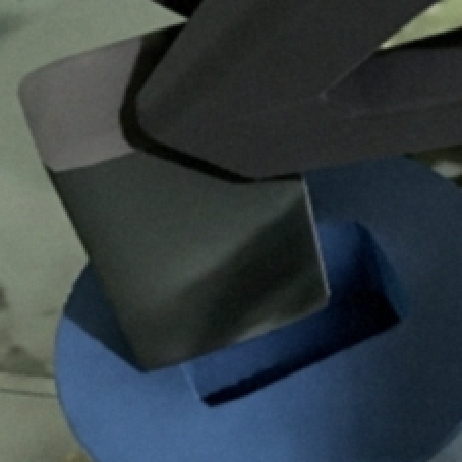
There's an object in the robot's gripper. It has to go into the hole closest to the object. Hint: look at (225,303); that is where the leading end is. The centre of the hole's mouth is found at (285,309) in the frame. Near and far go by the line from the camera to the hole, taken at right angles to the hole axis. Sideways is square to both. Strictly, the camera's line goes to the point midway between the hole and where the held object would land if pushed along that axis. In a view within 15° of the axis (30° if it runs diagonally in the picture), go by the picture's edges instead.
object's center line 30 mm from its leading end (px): (165,127)
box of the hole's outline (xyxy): [152, 214, 421, 415]
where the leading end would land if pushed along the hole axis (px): (230,313)
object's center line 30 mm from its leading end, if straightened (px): (142,116)
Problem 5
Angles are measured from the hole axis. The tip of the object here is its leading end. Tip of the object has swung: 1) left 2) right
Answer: 1
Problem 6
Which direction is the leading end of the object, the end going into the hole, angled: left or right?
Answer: left
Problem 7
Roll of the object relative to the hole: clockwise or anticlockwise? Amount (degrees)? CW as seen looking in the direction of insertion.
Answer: clockwise, 3°
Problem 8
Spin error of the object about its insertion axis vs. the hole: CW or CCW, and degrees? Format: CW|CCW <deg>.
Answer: CW 3
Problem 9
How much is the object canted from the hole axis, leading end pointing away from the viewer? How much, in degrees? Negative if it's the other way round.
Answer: +4
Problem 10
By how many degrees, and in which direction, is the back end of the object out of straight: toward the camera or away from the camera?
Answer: 4°, toward the camera
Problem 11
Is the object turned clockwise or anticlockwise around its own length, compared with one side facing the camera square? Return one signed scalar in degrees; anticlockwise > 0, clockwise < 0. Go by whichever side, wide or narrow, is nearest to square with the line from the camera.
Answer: +3
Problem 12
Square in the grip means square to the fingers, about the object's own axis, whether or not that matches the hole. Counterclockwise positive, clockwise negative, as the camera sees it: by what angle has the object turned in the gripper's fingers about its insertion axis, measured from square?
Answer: 10°
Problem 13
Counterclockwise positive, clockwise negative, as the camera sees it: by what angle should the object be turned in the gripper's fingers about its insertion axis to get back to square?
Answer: -10°
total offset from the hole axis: 6 mm
